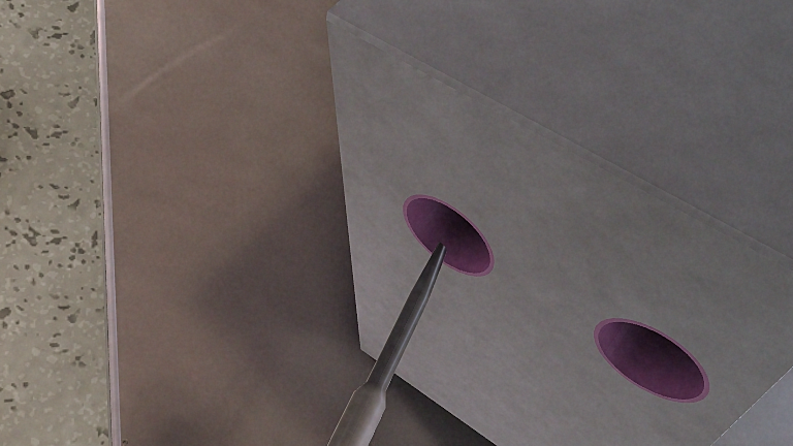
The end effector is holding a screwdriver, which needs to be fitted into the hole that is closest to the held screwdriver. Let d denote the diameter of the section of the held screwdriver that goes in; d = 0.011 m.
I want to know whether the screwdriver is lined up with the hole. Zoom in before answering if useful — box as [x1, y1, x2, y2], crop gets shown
[290, 110, 600, 420]
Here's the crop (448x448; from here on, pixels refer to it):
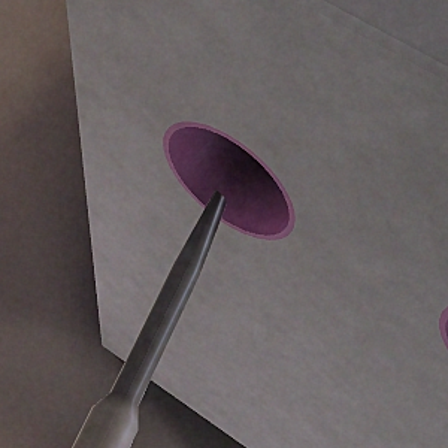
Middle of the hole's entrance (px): (227, 182)
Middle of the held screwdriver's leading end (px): (221, 196)
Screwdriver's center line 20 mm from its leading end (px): (111, 424)
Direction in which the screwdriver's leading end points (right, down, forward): [0.41, -0.78, 0.47]
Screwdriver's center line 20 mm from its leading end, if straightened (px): (57, 390)
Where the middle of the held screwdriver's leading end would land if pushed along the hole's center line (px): (236, 178)
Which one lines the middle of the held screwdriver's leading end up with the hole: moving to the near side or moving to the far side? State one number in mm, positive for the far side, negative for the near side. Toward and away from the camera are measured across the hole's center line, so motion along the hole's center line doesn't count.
1.6
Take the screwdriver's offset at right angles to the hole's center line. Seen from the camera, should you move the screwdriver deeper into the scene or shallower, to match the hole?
Deeper
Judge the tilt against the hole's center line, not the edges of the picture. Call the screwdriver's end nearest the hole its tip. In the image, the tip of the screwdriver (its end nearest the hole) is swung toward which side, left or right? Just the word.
left
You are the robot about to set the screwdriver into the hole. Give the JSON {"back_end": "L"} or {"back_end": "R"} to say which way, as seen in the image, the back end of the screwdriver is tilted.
{"back_end": "R"}
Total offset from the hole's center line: 1.7 mm
